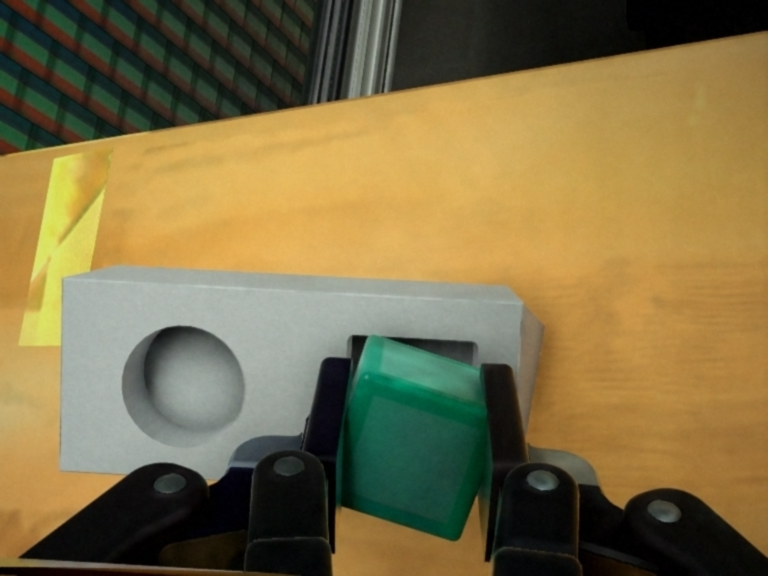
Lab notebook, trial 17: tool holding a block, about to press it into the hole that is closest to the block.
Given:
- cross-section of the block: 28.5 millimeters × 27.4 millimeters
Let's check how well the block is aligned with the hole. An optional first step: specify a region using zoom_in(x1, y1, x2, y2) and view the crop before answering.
zoom_in(270, 250, 530, 510)
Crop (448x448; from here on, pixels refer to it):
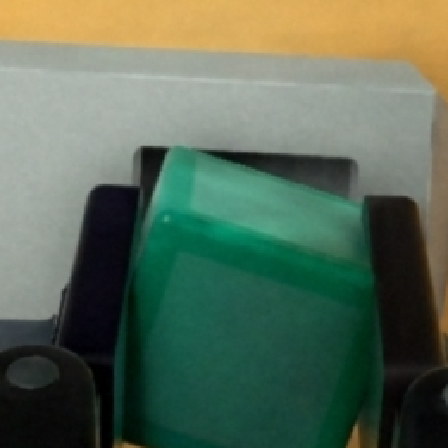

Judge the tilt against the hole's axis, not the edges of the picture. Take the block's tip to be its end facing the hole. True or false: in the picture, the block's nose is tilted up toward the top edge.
True

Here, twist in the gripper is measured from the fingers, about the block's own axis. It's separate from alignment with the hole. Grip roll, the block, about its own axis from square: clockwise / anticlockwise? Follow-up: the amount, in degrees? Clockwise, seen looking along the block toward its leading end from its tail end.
clockwise, 15.3 deg

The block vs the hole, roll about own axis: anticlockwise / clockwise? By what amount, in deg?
clockwise, 15.5 deg

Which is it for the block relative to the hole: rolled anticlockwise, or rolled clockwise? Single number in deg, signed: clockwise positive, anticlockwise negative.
15.5
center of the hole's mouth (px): (240, 258)
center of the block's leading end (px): (244, 272)
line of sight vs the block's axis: 19.4 deg
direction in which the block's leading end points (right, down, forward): [0.03, -0.21, 0.98]

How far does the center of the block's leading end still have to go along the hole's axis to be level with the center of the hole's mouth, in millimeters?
Hard to tell from nearly end-on: about 0 to 18 mm. A look from the side would settle it.
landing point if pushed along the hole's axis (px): (244, 258)
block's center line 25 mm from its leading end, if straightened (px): (242, 324)
